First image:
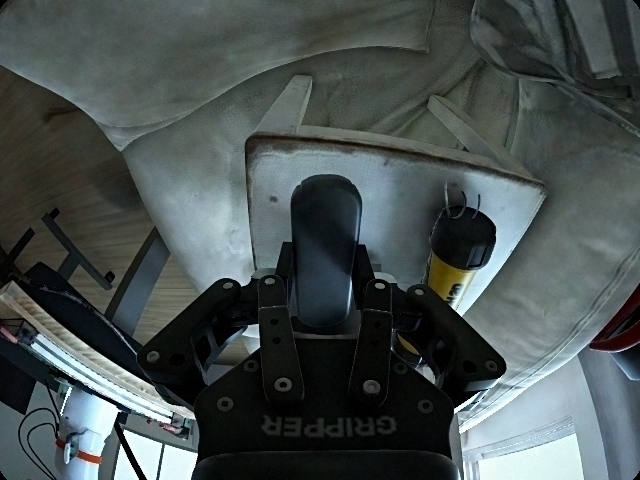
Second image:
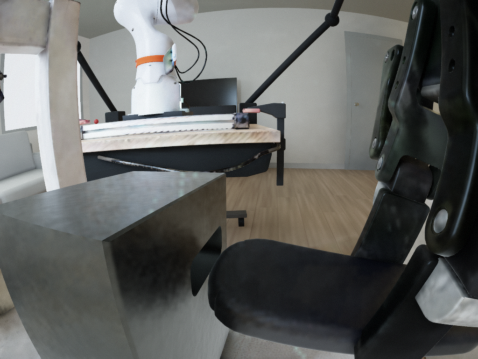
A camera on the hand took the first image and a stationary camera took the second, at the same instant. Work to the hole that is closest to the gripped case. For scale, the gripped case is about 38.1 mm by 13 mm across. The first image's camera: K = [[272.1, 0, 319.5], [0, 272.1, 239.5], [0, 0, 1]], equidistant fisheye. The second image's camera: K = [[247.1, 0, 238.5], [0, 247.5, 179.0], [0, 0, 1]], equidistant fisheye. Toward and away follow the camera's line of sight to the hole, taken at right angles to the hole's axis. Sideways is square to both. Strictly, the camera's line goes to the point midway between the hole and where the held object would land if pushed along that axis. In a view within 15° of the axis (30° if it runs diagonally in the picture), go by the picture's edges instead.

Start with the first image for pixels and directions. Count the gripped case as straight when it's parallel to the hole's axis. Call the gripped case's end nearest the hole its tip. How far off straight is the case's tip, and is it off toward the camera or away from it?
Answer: 7°, toward the camera

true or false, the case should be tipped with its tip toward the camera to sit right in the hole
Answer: false

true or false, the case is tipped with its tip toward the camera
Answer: true

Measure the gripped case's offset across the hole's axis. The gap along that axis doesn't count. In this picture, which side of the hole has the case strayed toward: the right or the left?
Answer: It has strayed toward the right.

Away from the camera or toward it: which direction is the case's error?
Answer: Toward the camera.

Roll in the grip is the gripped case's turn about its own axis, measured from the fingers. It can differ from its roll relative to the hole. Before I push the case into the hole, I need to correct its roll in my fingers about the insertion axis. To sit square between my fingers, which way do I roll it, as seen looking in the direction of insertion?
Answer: Clockwise

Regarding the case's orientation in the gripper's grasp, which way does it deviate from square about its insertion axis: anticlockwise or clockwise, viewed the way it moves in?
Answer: Anticlockwise

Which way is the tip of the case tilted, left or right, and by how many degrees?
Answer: Left, 7 degrees

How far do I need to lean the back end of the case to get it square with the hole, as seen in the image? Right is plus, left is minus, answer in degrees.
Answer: -7°

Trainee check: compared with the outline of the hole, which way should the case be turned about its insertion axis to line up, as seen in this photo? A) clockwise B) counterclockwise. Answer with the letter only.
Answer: A

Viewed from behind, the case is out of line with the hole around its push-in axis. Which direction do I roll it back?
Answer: Clockwise
